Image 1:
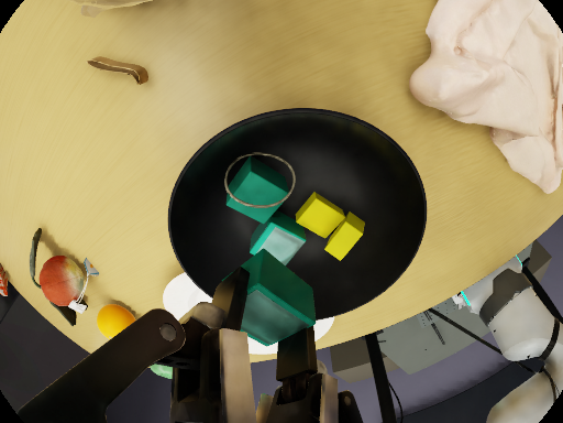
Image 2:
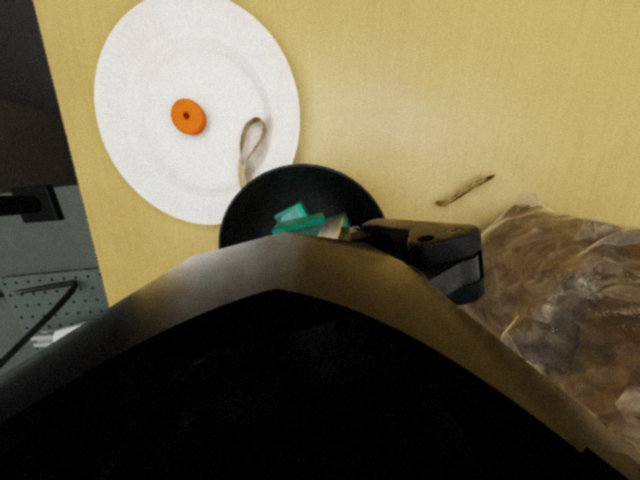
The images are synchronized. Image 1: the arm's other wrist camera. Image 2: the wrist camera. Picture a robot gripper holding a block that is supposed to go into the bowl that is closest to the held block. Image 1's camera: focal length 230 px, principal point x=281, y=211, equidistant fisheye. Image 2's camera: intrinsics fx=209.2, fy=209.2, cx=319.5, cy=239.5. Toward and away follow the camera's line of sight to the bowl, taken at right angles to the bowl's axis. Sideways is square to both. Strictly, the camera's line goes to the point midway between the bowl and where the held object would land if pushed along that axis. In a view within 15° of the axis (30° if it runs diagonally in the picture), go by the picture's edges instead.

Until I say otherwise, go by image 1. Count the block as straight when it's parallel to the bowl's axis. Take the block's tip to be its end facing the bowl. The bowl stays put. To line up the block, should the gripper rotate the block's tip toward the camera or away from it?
Rotate the tip 6° toward the camera.

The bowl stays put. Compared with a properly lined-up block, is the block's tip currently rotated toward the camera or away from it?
The tip is rotated 6° away from the camera.

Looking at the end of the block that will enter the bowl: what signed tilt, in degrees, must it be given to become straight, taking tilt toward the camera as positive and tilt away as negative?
6°

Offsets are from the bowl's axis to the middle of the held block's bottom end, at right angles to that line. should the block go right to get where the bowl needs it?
yes

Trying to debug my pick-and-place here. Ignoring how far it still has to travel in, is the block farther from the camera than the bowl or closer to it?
Farther

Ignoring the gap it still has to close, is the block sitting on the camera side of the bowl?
No
